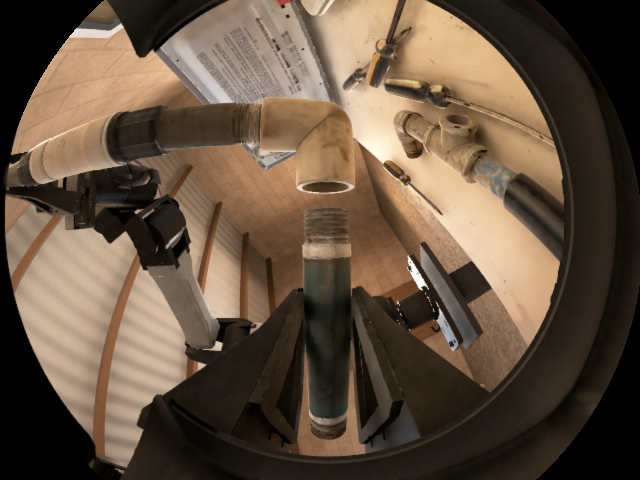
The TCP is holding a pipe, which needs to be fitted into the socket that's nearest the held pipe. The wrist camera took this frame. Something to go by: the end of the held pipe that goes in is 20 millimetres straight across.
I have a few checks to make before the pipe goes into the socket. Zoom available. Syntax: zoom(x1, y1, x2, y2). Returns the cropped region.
zoom(210, 140, 430, 360)
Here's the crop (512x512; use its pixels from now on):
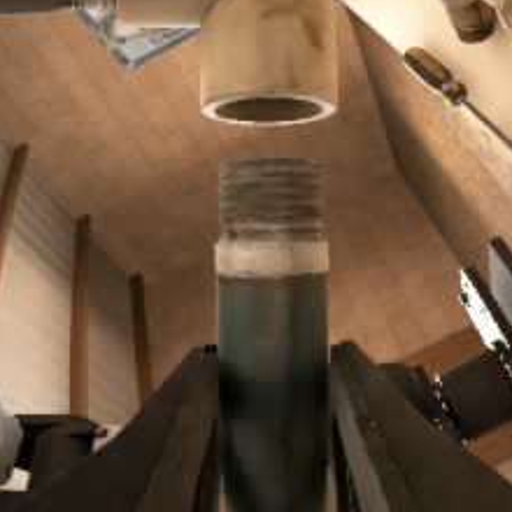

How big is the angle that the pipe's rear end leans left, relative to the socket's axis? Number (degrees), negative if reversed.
0

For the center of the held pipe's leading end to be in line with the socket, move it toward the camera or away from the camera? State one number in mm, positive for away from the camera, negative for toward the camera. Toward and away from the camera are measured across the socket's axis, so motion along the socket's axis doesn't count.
3.6

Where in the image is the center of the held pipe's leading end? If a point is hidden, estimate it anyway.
(270, 165)

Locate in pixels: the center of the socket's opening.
(269, 111)

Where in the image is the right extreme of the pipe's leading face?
(322, 164)

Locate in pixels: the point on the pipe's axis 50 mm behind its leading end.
(274, 423)

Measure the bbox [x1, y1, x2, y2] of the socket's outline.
[215, 98, 321, 122]

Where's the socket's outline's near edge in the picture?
(268, 97)

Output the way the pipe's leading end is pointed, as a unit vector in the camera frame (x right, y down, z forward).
[-0.02, -1.00, 0.01]

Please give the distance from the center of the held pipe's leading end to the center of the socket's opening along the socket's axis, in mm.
11.4 mm

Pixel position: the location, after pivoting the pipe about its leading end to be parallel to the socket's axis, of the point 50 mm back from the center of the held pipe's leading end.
(272, 421)

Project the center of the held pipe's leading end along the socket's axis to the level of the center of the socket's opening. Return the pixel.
(269, 107)
